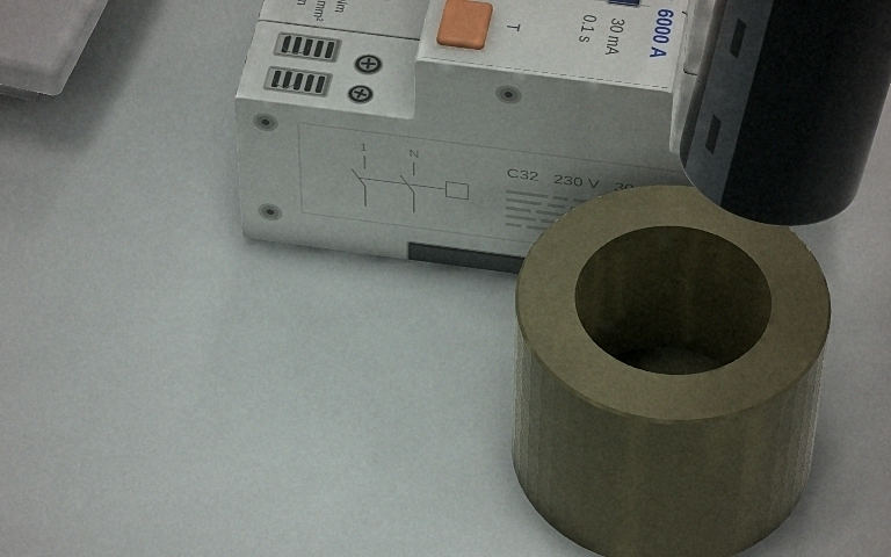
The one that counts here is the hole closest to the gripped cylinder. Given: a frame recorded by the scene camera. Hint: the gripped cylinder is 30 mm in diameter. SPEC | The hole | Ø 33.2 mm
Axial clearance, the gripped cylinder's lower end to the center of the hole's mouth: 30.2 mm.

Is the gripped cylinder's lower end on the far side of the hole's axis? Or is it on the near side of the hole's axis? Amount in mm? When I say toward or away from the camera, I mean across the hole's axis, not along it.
Far side, 3.4 mm
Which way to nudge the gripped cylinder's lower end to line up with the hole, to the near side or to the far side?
Near side
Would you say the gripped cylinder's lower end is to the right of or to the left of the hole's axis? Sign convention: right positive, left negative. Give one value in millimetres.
13.6
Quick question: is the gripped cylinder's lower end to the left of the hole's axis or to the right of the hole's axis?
Right
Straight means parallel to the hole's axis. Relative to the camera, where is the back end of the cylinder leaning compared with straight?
Away from the camera
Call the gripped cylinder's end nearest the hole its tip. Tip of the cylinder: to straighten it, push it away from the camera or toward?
Away
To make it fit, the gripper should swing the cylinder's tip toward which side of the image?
Right
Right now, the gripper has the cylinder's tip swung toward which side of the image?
Left
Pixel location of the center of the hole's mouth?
x=673, y=298
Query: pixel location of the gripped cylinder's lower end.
x=768, y=170
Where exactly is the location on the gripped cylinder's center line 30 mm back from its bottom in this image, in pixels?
x=807, y=23
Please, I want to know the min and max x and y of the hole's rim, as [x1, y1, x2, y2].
[575, 225, 770, 374]
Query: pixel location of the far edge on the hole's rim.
x=680, y=226
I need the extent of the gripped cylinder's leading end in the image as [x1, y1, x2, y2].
[678, 112, 858, 230]
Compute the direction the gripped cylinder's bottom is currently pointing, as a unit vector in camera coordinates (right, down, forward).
[-0.15, 0.75, 0.65]
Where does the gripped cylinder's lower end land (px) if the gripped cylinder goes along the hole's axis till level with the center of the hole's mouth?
x=755, y=291
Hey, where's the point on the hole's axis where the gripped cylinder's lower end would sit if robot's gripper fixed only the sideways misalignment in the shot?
x=683, y=177
